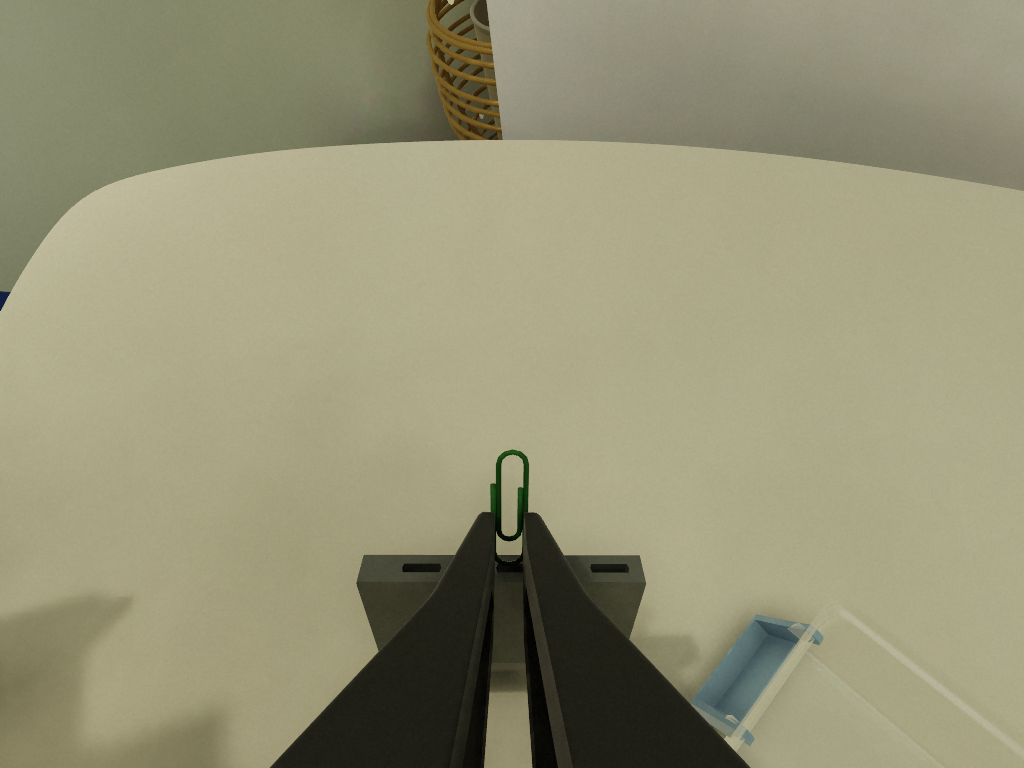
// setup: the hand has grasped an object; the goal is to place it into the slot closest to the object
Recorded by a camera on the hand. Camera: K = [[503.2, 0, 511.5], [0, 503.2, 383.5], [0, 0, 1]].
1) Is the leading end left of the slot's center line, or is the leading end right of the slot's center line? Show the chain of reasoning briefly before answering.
Leading end at (509, 566), slot at (515, 568)
Gap along the axis ≈ 7.3 mm
Pushed straight in, it lands at (508, 584)
Its miss has a component of 6.6 px left
Scale that way ≈ 4.23 px/mm
Offset = 6.6 / 4.23 = 1.6 mm
=> Left
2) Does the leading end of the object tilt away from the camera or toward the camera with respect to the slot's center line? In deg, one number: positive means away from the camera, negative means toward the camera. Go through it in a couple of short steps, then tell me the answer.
Leading end at (509, 566)
20 mm back along its center line: (509, 489)
If it were straight, that would be at (509, 509)
The difference has a component of 23.2 px away from the camera
At about 3.85 px/mm, that's 23.2 / 3.85 = 6.0 mm
Its rear end leans asin(6.0 / 20) = 17° that way, so its leading end points toward the camera
=> -17
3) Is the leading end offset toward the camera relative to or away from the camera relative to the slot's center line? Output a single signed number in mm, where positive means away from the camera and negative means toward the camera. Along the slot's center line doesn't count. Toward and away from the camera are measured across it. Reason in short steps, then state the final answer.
Leading end at (509, 566), slot at (515, 568)
Gap along the axis ≈ 7.3 mm
Pushed straight in, it lands at (508, 584)
Its miss has a component of 16.6 px toward the camera
Scale that way ≈ 3.86 px/mm
Offset = 16.6 / 3.86 = 4.3 mm
=> -4.3
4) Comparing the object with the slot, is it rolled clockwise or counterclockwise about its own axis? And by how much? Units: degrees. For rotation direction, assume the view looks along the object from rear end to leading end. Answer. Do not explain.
Counterclockwise, 1 deg
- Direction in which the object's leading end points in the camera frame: [-0.01, 0.94, 0.34]
